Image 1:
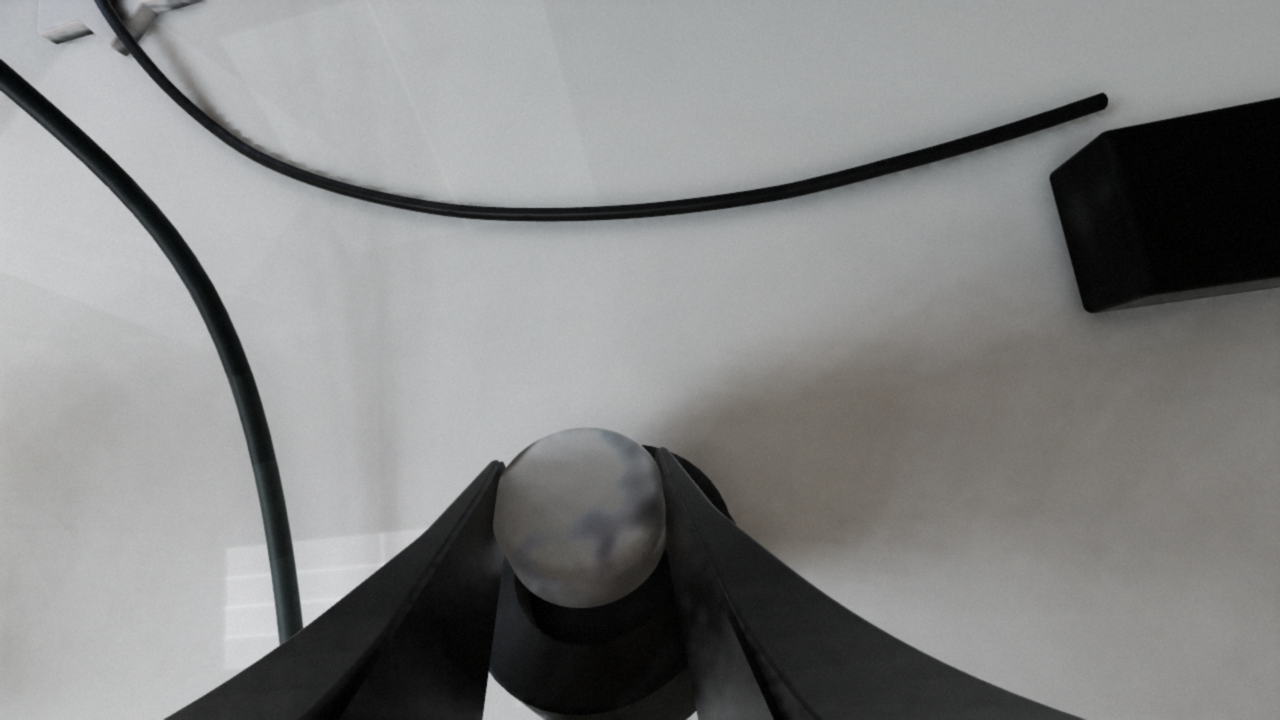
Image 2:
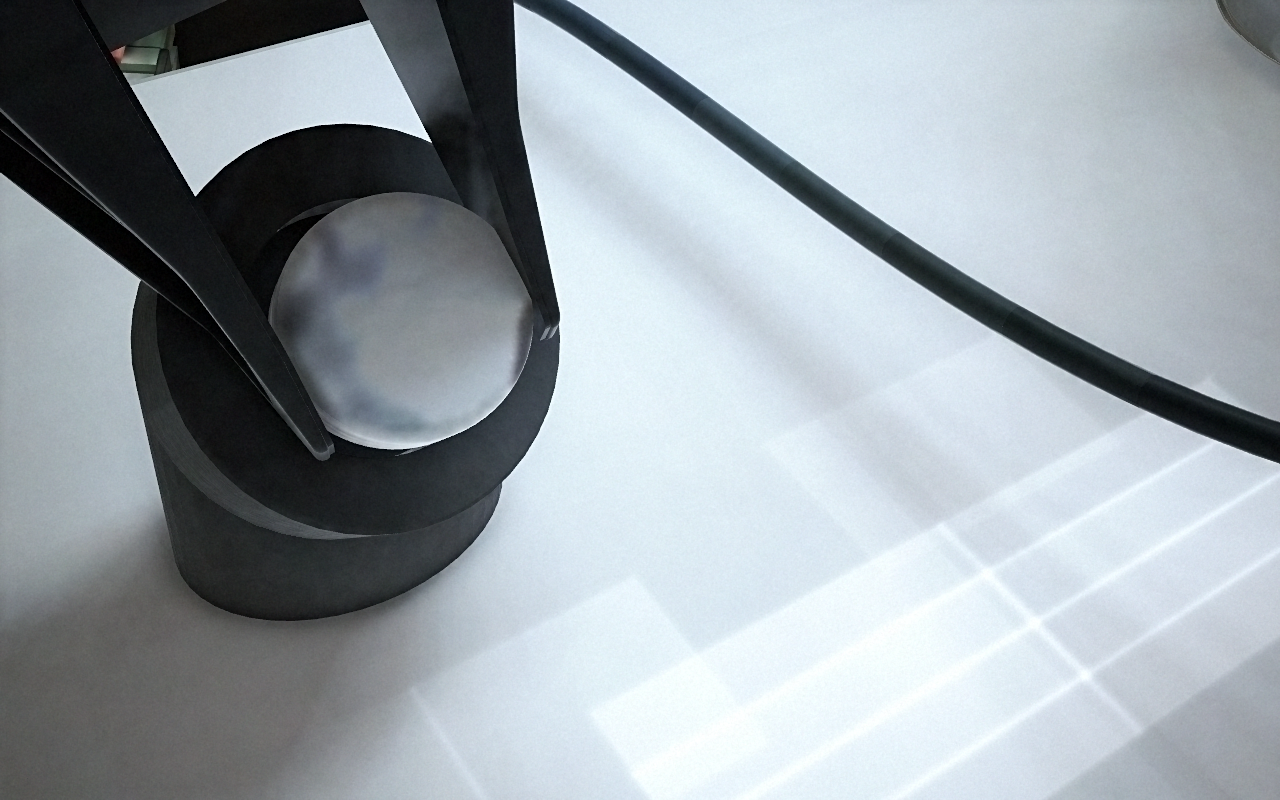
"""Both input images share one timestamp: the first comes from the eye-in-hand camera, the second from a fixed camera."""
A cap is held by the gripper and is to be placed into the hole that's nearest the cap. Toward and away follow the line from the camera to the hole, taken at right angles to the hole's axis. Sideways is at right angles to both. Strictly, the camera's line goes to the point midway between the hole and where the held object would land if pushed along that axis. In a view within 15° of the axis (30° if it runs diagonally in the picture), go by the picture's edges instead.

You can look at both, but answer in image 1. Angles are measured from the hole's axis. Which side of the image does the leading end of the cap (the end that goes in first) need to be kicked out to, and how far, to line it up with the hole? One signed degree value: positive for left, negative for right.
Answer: -9°
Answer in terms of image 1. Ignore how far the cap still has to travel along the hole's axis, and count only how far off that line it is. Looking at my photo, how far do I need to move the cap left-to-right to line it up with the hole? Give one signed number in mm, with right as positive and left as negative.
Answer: -1 mm
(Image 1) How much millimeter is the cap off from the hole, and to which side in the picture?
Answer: 1 mm to the right
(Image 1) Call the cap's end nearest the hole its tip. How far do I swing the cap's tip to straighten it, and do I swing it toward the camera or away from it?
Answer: 8°, toward the camera
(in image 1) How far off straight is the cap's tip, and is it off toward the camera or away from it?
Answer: 8°, away from the camera
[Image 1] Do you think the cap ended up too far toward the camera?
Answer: No
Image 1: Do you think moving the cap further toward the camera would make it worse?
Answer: No
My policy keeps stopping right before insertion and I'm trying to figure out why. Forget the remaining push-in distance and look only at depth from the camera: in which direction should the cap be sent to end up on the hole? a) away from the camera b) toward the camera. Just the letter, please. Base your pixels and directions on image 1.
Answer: b
